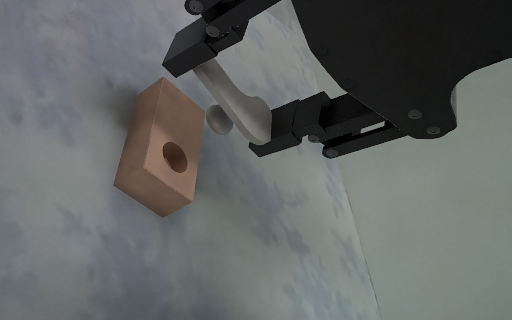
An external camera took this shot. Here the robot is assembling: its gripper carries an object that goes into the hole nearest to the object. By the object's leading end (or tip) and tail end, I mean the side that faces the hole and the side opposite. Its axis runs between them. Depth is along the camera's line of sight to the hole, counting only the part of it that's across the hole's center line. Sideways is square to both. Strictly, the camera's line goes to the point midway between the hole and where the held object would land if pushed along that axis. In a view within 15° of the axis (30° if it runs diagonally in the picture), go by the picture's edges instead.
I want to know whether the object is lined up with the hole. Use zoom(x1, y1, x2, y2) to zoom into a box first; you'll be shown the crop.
zoom(130, 70, 280, 220)
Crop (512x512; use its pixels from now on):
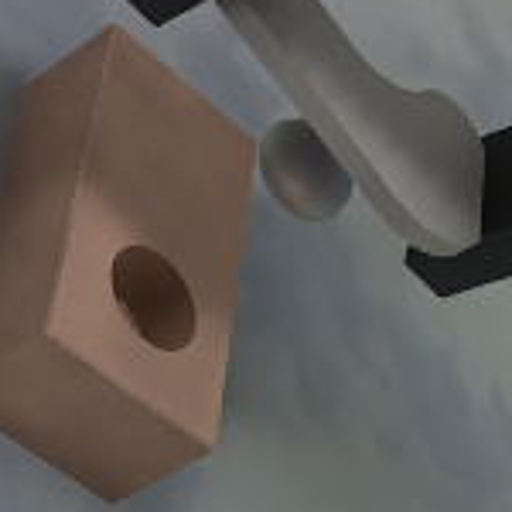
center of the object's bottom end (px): x=281, y=184
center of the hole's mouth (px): x=154, y=298
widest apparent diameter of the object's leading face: 94 px
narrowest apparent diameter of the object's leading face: 48 px
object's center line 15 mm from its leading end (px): x=381, y=124
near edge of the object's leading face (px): x=259, y=197
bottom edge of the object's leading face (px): x=305, y=224
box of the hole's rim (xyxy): [110, 244, 196, 351]
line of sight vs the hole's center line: 54°
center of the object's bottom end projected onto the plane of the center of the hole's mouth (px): x=142, y=269
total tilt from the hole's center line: 1°
